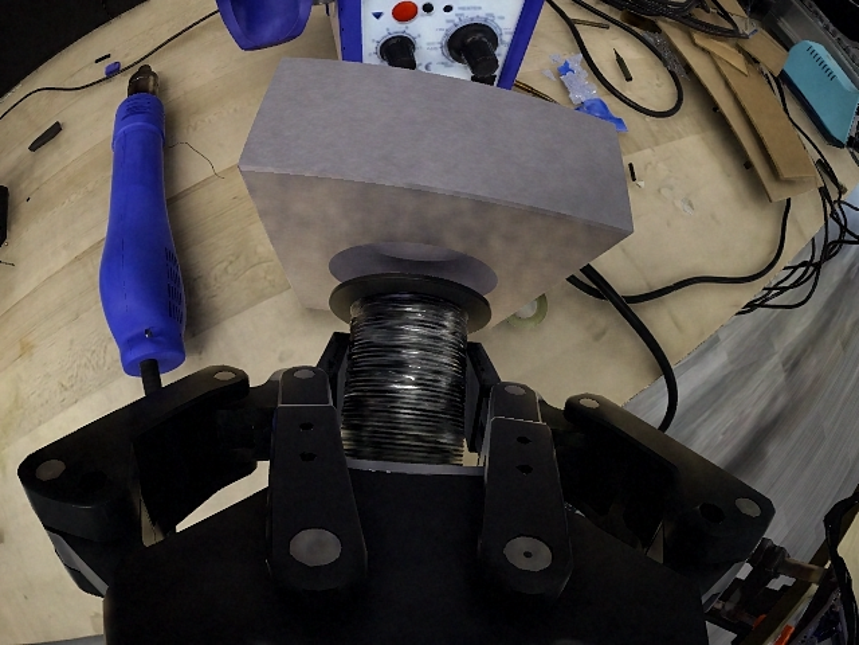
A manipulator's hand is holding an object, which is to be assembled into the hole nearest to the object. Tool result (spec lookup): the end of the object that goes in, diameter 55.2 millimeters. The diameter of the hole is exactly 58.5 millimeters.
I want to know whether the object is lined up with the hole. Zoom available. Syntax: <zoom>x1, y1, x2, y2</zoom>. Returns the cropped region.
<zoom>220, 230, 540, 550</zoom>
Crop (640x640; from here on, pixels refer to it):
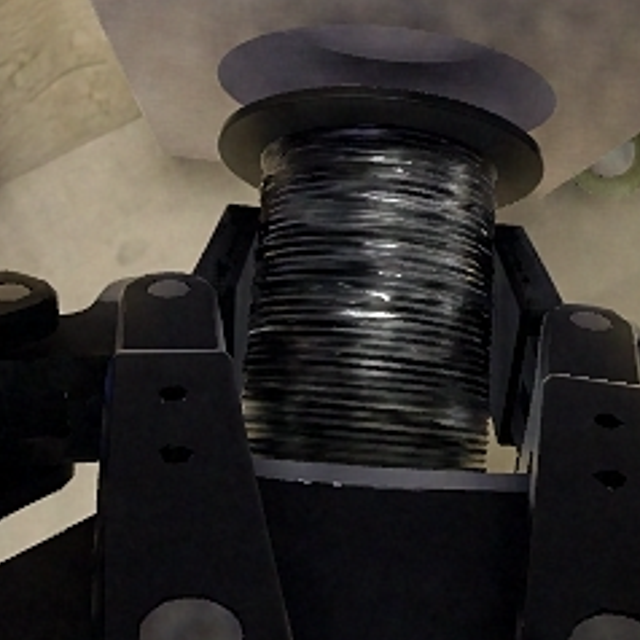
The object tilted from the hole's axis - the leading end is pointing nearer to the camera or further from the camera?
further
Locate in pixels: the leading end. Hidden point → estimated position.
(380, 159)
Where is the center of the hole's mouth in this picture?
(385, 97)
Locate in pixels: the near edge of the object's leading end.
(387, 85)
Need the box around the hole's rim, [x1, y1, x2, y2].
[217, 25, 554, 147]
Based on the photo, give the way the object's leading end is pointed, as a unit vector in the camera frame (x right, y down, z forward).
[0.06, -0.94, 0.34]
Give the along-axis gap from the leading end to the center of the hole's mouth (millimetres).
11.1
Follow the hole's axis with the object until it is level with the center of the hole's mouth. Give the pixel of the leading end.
(386, 98)
